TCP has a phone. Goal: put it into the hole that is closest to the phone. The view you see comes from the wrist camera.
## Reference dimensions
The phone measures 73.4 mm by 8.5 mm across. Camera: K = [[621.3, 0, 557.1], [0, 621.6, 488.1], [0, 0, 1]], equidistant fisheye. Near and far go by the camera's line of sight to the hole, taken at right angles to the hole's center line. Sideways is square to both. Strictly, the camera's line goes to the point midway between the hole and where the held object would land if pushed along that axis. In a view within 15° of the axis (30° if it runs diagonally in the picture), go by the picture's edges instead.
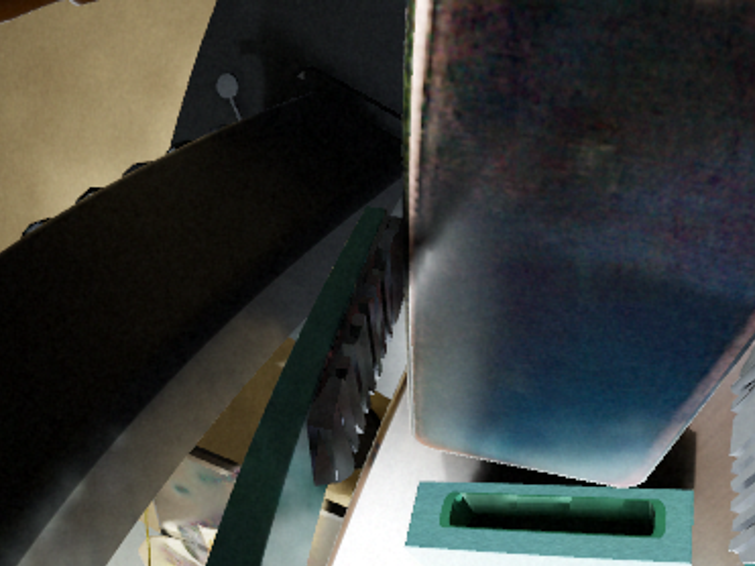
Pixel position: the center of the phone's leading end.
(526, 458)
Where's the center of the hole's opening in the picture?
(549, 514)
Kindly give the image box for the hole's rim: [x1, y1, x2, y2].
[447, 493, 655, 536]
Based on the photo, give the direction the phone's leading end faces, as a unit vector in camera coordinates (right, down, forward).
[-0.18, 0.37, 0.91]
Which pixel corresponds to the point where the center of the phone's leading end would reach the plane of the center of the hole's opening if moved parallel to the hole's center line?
(550, 514)
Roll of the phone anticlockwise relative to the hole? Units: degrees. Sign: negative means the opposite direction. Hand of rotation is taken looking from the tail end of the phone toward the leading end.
-1
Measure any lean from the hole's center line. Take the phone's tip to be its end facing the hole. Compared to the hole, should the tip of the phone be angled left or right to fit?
Right.
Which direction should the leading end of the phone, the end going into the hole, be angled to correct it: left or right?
right
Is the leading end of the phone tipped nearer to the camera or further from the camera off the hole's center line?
Further
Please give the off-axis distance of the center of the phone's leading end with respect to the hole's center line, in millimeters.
0.6 mm
